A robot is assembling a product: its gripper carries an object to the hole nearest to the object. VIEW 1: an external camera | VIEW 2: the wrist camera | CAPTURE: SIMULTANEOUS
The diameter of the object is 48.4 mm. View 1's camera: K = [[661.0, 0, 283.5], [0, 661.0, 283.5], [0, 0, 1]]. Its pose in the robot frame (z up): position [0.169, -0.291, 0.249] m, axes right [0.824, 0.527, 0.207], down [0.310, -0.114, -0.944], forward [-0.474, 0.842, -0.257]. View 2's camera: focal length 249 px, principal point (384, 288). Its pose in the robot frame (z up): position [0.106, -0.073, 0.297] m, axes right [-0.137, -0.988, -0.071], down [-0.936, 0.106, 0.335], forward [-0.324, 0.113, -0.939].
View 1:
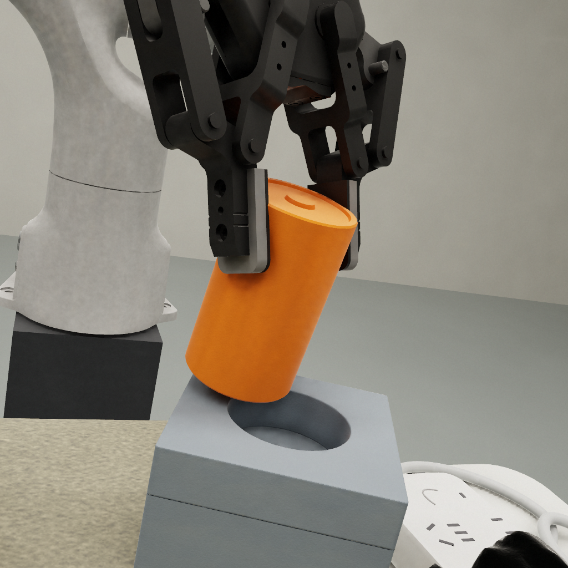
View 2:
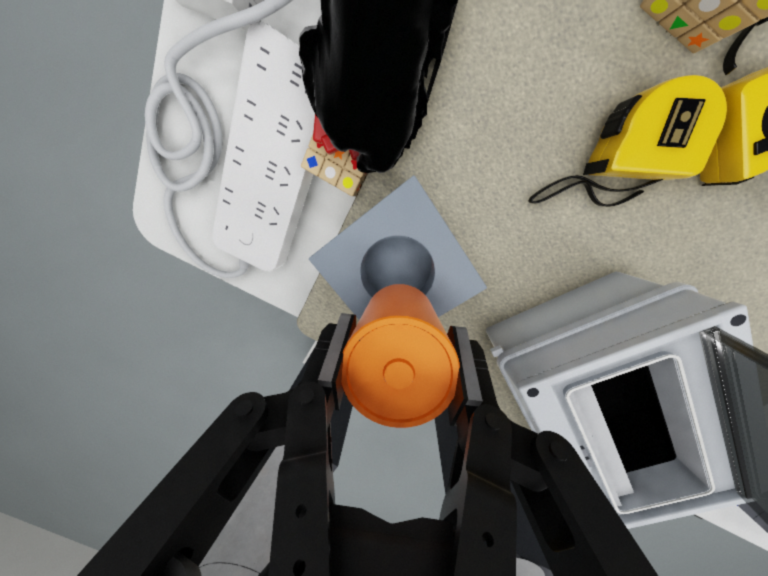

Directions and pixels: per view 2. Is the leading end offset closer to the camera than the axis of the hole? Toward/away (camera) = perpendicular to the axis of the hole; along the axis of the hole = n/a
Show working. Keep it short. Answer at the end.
View 2: leading end at (399, 317), hole at (397, 273)
View 1: leading end at (238, 369), hole at (289, 416)
Let g be the gap along the axis, d the offset away from view 2's camera, and s the offset to the right in view 2
s ≈ 3.2 mm
In view 2 it looks 31.2 mm out along the axis: 0.28 g + 0.96 d - 0.03 s = 31.2
In view 1 it looks 14.3 mm out along the axis: 0.9 g + 0.25 d - 0.36 s = 14.3
Solving: g = 8.8 mm, d = 30.0 mm
Answer: No
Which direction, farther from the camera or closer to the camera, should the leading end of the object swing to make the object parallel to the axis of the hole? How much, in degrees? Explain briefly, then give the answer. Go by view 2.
If it were straight, the object would be seen about 26° from end-on
It's seen about 16° from end-on
Its back end leans 26 - 16 = 10° closer to the camera, so its leading end points farther from the camera
Answer: 10 degrees closer
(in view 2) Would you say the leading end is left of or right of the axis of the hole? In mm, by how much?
3.2 mm right
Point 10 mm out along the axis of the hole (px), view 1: (294, 394)
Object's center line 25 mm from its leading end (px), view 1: (256, 321)
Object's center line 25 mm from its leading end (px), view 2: (399, 328)
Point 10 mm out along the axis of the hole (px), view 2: (396, 277)
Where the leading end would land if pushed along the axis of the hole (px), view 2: (399, 312)
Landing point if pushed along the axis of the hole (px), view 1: (234, 387)
